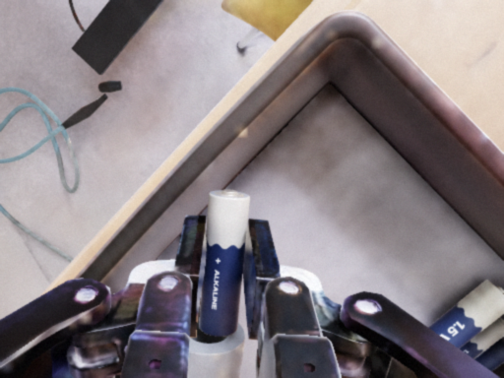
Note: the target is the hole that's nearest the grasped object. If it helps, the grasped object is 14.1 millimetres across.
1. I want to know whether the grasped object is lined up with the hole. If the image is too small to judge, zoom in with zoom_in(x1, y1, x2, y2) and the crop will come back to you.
zoom_in(120, 188, 310, 378)
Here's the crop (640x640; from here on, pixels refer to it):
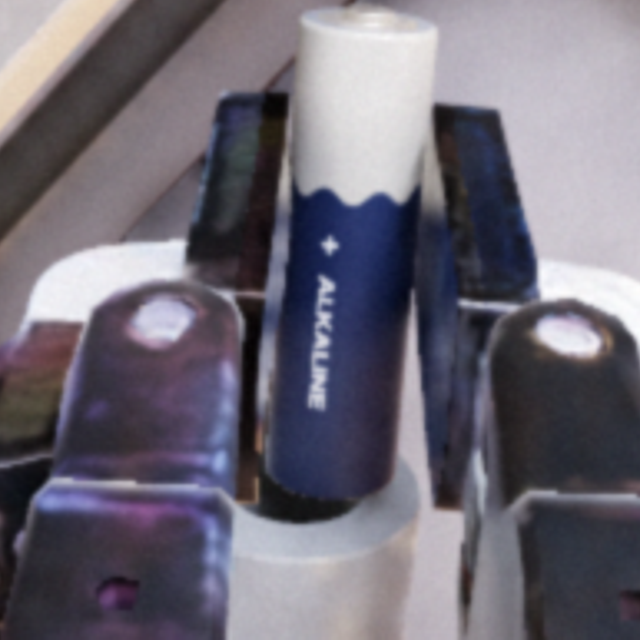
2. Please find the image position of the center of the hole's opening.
(296, 483)
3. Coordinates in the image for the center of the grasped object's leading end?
(330, 468)
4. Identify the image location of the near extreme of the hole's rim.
(291, 523)
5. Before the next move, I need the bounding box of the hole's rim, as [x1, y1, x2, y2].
[225, 446, 366, 523]
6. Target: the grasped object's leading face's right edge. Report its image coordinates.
(395, 472)
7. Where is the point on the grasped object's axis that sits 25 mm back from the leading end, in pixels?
(349, 247)
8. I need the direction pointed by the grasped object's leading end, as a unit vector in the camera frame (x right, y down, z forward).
[-0.09, 0.98, 0.16]
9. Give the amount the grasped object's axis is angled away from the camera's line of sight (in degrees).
62
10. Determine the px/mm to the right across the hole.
9.3
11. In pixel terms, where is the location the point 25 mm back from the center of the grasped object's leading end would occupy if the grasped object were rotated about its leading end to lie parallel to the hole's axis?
(351, 251)
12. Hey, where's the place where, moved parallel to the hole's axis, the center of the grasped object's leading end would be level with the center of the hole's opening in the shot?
(329, 484)
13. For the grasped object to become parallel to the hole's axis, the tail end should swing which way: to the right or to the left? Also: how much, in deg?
0 degrees
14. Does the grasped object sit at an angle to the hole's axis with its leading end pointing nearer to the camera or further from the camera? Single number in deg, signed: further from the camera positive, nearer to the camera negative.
-3
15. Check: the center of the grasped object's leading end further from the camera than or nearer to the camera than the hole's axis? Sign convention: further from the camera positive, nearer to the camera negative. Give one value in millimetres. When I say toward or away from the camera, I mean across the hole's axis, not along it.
0.3
